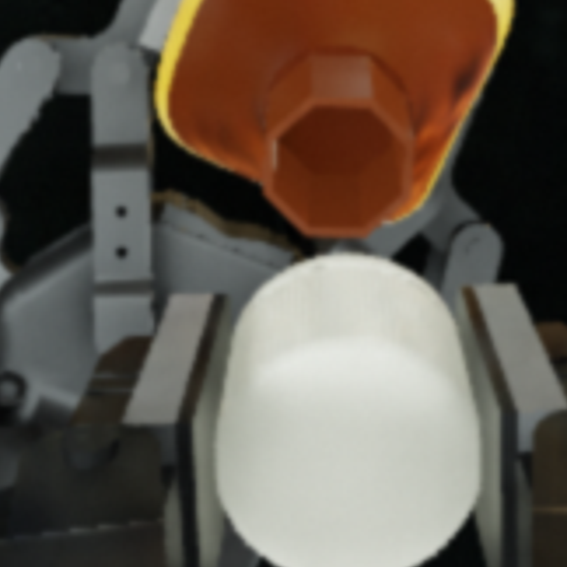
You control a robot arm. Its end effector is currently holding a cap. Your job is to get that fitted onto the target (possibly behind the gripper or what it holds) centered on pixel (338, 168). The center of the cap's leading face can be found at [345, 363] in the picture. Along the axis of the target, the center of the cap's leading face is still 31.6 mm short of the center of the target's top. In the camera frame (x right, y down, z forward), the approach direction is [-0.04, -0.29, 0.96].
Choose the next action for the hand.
Swing the cap's back end 5° away from the camera, pivoting on its leading end. Move the cap 14 mm toward the camera. Then guide it straight on.
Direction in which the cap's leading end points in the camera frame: [-0.04, -0.20, 0.98]
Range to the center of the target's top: 18.5 cm
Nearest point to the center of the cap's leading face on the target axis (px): [342, 263]
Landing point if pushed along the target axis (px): [341, 254]
